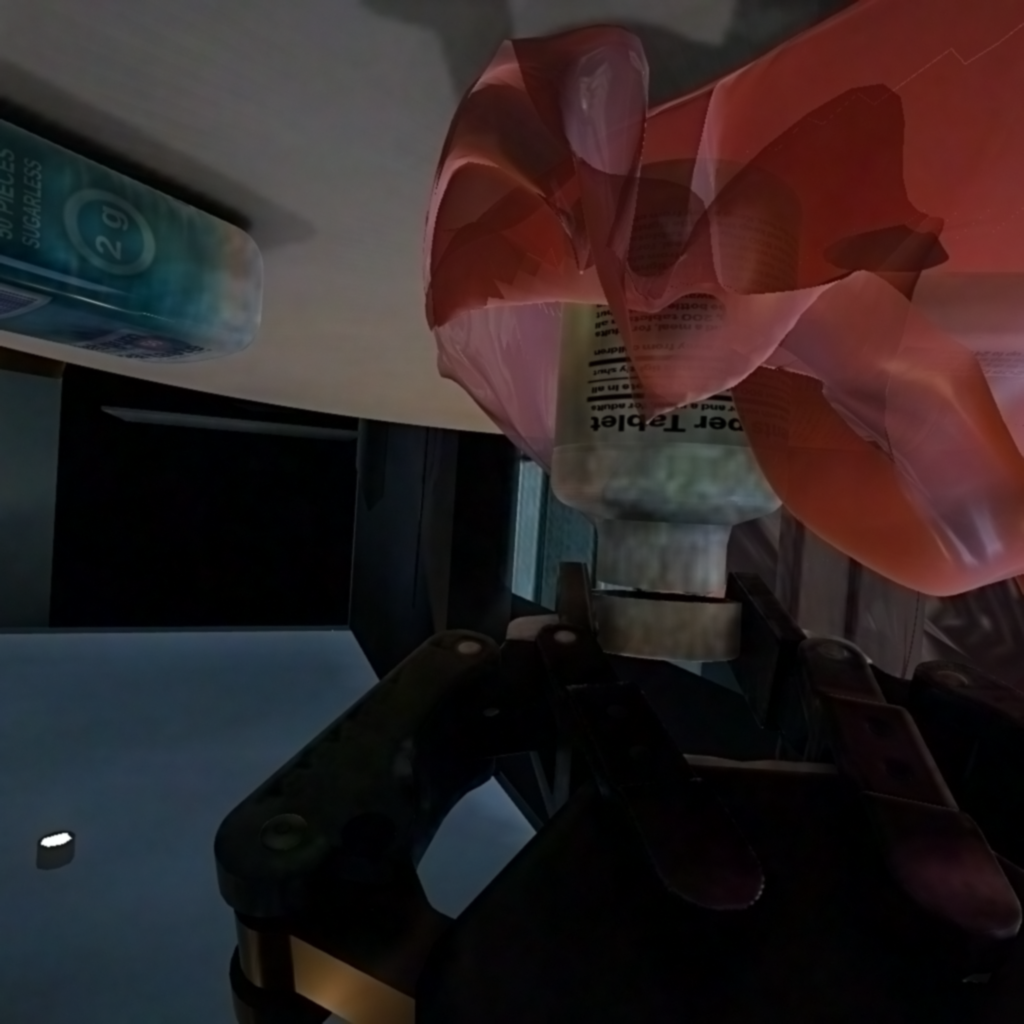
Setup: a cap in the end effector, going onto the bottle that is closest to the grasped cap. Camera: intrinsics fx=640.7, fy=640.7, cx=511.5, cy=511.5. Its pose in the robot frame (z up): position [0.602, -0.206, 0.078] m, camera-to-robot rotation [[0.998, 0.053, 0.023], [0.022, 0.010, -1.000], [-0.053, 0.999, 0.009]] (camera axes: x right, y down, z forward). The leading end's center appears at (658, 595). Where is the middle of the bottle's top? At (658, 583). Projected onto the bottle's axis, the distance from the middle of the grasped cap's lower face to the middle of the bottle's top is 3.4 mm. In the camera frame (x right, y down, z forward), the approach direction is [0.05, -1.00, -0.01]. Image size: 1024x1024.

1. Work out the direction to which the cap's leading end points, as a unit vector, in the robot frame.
[0.01, -0.07, -1.00]
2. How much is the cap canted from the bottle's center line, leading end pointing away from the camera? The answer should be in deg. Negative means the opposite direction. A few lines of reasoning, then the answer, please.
Leading end at (658, 595)
10 mm back along its center line: (656, 636)
If it were straight, that would be at (656, 635)
The difference has a component of 0.5 px towards the camera
At about 0.74 px/mm, that's 0.5 / 0.74 = 0.7 mm
Its rear end leans asin(0.7 / 10) = 4° that way, so its leading end points away from the camera
Answer: 4
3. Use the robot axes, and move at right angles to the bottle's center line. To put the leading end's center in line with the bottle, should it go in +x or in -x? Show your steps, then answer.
Move right ≈ -0.1 mm, along [0.97, 0.25, 0.00]
Move away from the camera ≈ -2.1 mm, along [0.25, -0.97, 0.00]
x: -0.1 × 0.97 + -2.1 × 0.25 = -0.6 mm
Answer: -x
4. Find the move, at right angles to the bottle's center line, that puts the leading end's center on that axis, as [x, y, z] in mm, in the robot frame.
[-0.6, 2.0, 0.0]
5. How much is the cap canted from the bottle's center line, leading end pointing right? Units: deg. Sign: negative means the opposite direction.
-1
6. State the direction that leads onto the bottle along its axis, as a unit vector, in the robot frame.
[0.00, 0.00, -1.00]
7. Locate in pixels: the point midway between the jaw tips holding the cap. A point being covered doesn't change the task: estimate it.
(651, 600)
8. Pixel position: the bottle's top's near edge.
(658, 590)
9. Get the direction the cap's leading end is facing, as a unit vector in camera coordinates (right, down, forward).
[0.06, -1.00, 0.06]
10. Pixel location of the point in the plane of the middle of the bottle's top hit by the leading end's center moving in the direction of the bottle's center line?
(659, 582)
